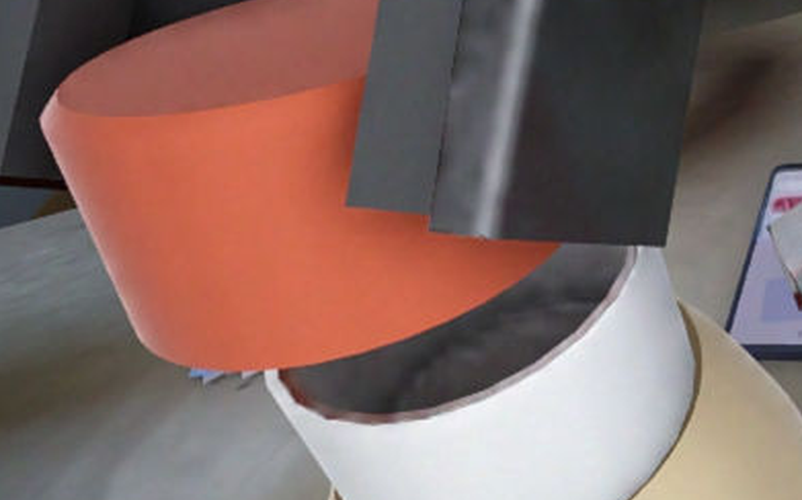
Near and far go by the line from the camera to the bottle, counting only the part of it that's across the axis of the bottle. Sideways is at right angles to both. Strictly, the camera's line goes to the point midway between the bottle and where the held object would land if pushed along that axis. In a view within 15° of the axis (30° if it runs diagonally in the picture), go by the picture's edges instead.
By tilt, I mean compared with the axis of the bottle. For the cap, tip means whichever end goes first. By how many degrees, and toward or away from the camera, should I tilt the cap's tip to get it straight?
4 degrees, away from the camera.
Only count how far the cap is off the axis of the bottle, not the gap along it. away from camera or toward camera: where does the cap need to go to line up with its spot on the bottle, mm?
toward camera, 6.0 mm
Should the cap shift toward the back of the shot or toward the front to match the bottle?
Toward the front
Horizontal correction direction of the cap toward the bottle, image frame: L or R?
R
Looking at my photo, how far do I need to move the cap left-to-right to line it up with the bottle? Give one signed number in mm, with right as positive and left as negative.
+4.8 mm
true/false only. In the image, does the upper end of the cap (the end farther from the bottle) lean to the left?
false
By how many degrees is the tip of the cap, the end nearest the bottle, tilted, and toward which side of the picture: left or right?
8° to the left
